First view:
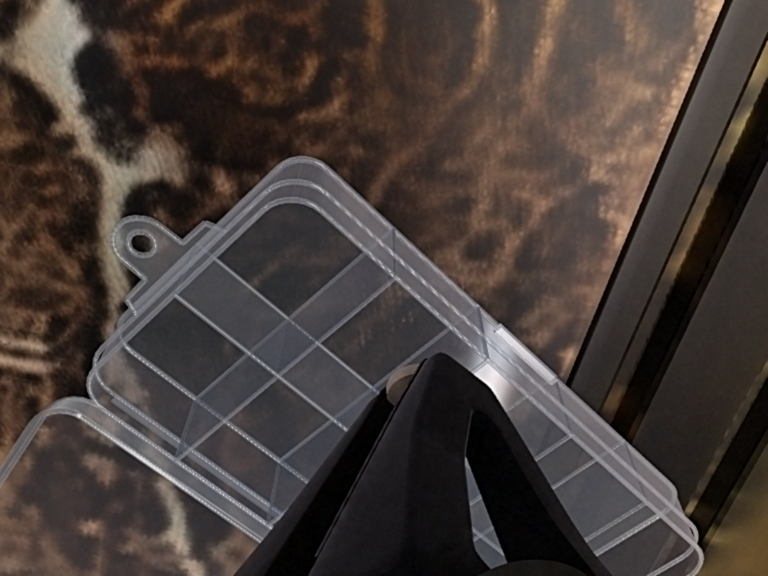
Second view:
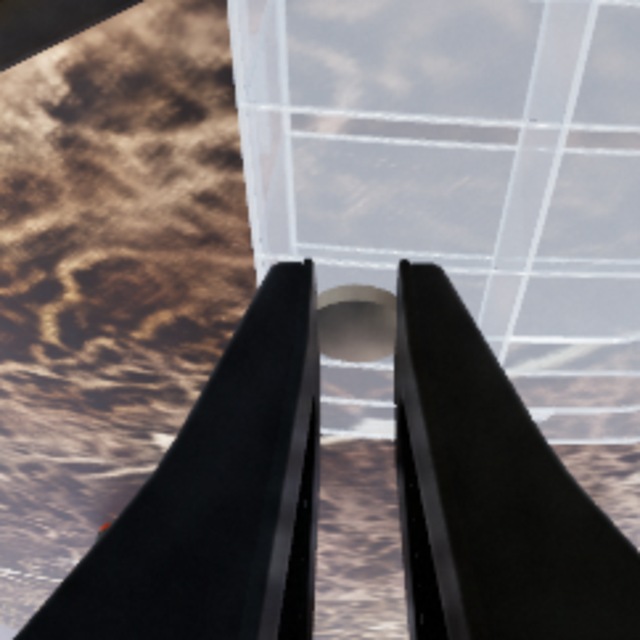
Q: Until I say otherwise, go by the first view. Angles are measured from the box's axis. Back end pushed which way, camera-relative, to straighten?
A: Toward the camera.

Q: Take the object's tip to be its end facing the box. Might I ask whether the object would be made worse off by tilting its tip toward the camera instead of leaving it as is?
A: Yes

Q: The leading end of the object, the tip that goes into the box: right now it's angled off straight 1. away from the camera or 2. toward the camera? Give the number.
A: 2

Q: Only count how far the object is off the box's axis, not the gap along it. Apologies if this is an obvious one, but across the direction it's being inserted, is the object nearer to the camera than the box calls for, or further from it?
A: nearer

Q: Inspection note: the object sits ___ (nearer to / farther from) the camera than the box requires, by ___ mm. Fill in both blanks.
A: Nearer to, 17.0 mm

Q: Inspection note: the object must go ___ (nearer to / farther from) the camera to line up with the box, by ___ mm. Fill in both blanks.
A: Farther from, 17.0 mm

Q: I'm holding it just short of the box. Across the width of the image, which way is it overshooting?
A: To the left.
